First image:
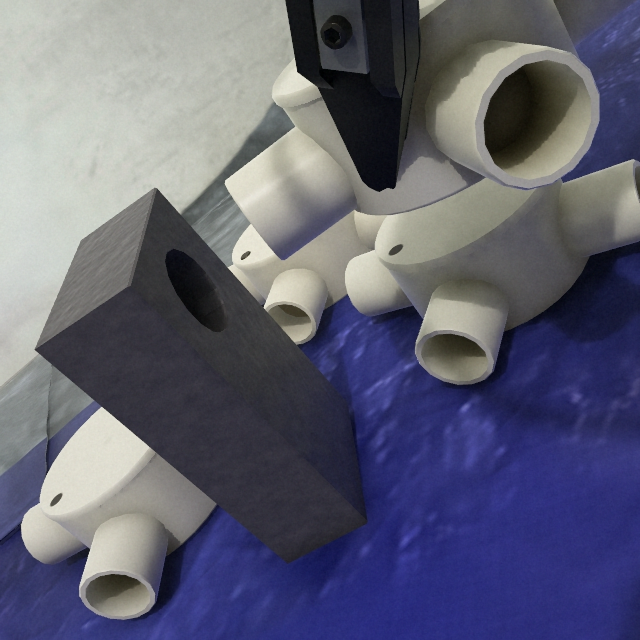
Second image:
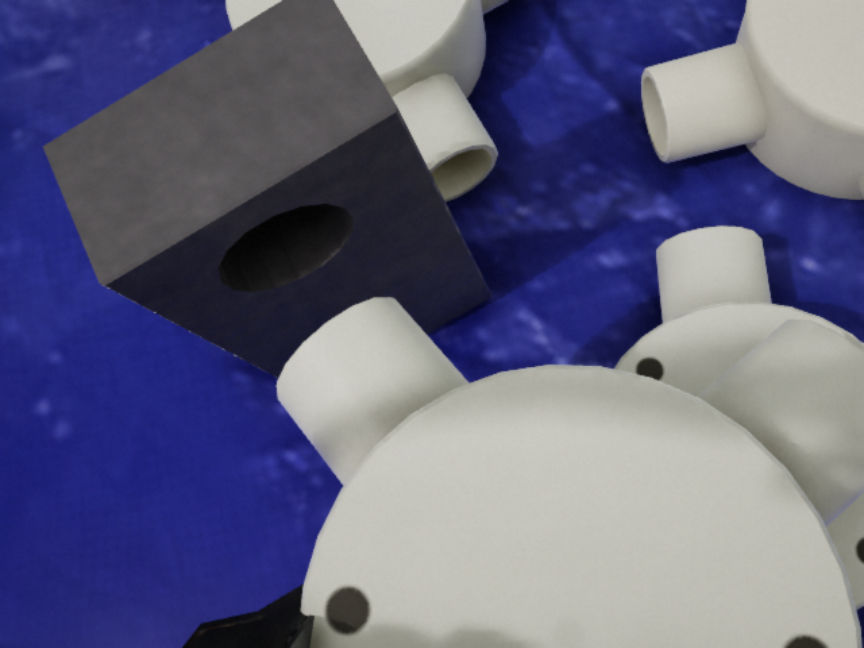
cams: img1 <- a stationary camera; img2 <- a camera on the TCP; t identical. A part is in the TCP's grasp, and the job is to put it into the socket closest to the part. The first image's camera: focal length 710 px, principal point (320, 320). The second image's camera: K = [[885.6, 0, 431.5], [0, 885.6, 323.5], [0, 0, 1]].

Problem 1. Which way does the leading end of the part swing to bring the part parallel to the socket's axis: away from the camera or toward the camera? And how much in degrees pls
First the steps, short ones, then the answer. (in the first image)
If it were straight, the part would be seen about 75° from end-on
It's seen about 86° from end-on
Its rear end leans 86 - 75 = 11° away from the camera, so its leading end points toward the camera
Final answer: away, 11°
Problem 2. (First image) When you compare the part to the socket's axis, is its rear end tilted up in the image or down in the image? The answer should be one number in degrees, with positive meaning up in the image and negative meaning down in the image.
3
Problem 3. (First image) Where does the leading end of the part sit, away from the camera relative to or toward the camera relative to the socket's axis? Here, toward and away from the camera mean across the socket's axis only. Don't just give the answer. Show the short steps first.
The first image: leading end at (254, 221), socket at (197, 290)
The second image: leading end at (338, 348), socket at (287, 250)
Let g be the gap along the axis, d the offset away from the first image's camera, and s the offset downward in the first image
s ≈ -6.7 mm
In the first image it looks 21.2 mm out along the axis: 0.93 g + 0.37 d + 0.01 s = 21.2
In the second image it looks 0.1 mm across the axis (right is positive): 0.98 d - 0.22 s = 0.1
Solving: g = 23.4 mm, d = -1.4 mm
Final answer: toward
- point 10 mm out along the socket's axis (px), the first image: (228, 270)
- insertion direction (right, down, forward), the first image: [-0.83, 0.50, 0.26]
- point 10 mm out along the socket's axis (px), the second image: (311, 296)
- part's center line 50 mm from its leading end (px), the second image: (545, 601)
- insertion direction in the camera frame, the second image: [-0.46, -0.83, 0.33]
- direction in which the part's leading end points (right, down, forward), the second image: [-0.63, -0.72, 0.31]
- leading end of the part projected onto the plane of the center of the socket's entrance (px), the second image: (279, 232)
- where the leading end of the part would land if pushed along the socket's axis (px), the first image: (181, 270)
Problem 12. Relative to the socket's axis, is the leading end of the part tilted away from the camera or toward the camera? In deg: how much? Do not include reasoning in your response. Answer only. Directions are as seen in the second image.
away, 1°
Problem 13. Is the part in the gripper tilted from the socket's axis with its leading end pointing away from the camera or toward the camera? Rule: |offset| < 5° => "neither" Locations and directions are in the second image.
neither
